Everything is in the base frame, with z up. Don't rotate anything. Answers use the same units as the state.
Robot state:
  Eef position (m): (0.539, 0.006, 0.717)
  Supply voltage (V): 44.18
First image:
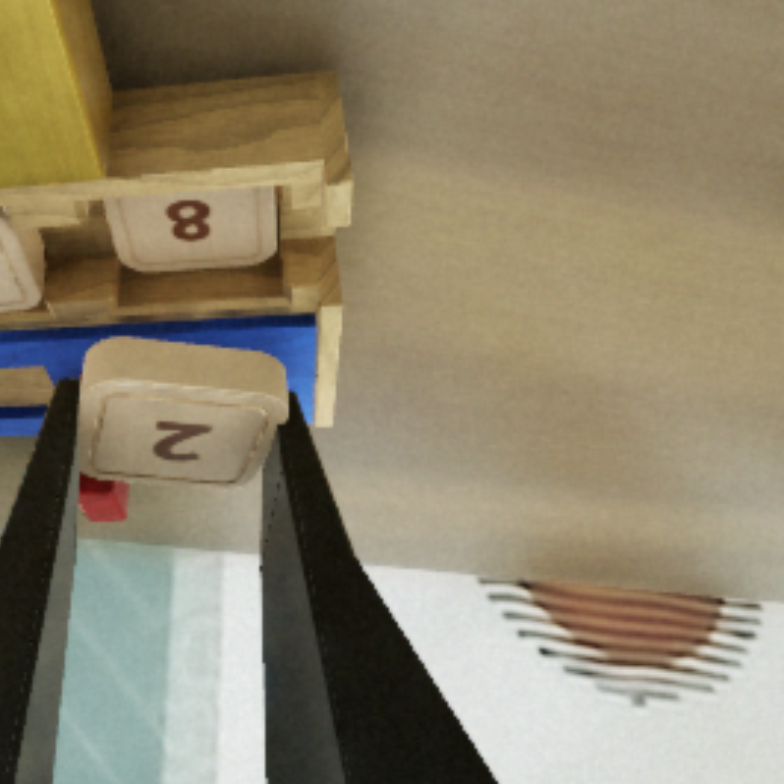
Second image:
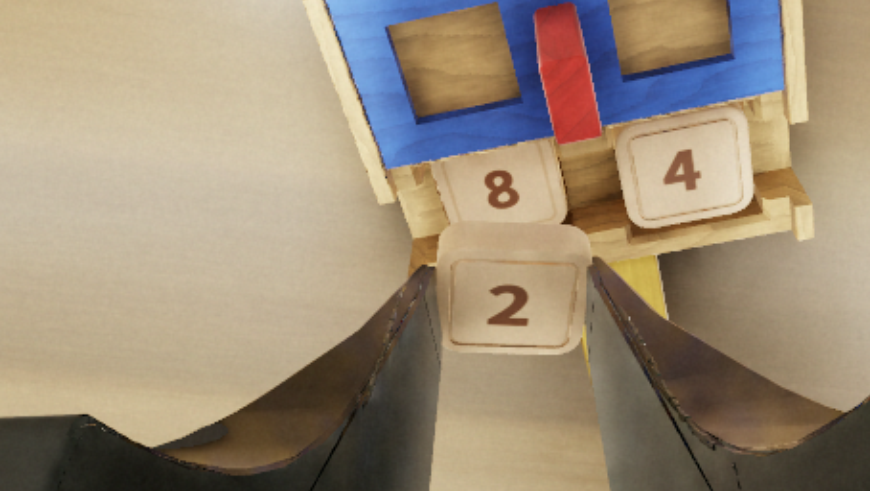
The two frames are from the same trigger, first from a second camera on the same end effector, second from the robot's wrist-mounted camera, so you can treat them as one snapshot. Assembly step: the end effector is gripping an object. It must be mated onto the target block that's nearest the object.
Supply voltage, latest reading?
44.18 V
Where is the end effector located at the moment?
(0.539, 0.006, 0.717)
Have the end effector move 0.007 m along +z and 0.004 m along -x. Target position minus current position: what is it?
(-0.004, 0.000, 0.007)
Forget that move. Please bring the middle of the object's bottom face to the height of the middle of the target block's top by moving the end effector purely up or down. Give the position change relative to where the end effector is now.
(0.000, 0.000, -0.032)
